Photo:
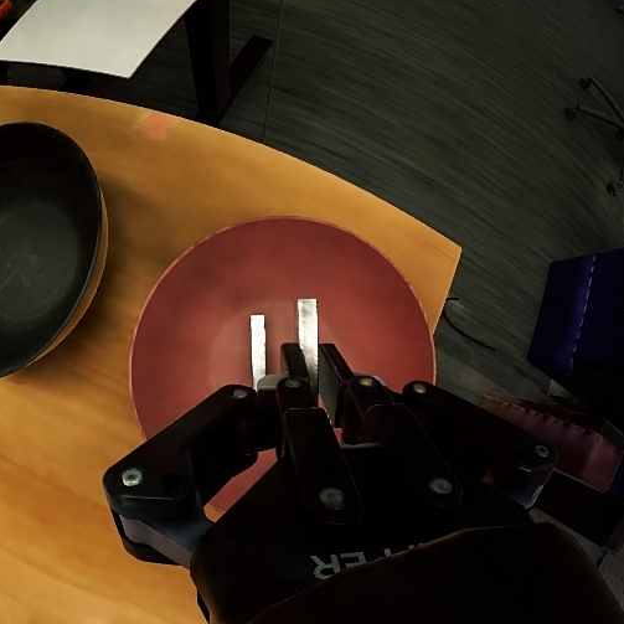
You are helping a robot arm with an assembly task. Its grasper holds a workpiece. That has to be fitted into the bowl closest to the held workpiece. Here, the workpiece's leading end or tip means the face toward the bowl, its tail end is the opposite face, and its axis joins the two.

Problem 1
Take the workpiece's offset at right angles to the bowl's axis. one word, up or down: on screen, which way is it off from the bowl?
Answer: up
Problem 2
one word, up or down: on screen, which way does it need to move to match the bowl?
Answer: down
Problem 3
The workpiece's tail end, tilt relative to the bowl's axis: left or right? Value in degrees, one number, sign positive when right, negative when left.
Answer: -1
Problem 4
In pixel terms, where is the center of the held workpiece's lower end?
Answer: (303, 362)
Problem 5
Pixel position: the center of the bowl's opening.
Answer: (291, 375)
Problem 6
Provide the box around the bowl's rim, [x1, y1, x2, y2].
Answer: [131, 218, 433, 522]
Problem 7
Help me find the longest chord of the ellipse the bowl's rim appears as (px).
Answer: 304
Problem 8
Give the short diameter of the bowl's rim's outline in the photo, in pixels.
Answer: 299
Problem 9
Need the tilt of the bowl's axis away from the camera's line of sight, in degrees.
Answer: 10
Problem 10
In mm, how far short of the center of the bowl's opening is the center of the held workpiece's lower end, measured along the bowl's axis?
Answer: Unclear from nearly end-on: probably 2 to 22 mm. A side view would help.
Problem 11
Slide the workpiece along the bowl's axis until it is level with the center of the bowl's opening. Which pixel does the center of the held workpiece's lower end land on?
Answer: (298, 360)
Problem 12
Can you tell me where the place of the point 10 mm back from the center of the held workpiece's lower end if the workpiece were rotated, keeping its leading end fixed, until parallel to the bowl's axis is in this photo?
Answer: (308, 363)
